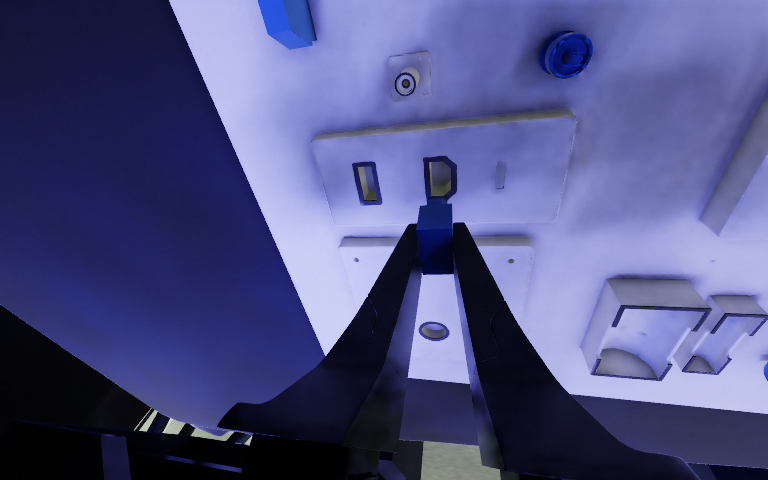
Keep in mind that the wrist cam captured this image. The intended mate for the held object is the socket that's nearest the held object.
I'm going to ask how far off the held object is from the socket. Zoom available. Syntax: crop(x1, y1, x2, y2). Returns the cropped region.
crop(370, 150, 520, 300)
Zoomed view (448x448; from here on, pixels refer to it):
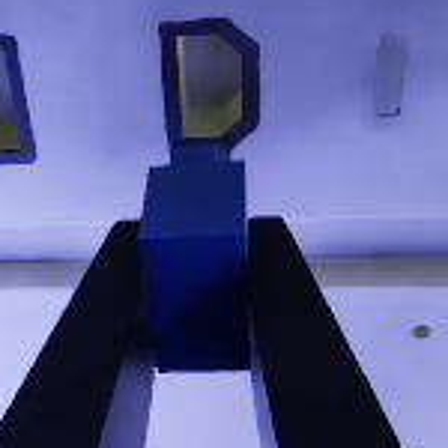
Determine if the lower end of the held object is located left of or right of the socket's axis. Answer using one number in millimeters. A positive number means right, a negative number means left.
0
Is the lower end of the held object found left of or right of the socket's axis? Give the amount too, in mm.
0 mm
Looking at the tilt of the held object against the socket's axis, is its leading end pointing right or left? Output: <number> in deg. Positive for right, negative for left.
-1
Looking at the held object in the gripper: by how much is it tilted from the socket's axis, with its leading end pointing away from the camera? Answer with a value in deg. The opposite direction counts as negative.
-1
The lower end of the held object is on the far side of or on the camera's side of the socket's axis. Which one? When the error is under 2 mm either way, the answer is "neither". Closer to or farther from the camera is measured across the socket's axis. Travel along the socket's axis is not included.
Far side
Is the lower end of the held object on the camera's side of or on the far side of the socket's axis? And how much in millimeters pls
Far side, 3 mm
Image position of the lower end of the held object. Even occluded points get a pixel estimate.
(205, 188)
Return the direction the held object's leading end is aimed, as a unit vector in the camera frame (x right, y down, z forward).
[0.17, -0.60, 0.78]
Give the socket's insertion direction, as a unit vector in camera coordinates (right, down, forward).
[0.19, -0.59, 0.78]
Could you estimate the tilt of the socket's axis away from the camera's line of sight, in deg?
25°
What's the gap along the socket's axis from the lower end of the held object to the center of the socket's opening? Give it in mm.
26 mm
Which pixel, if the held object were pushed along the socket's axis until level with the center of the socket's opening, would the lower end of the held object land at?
(212, 105)
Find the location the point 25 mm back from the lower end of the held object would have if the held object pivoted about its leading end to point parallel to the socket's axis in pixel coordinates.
(196, 297)
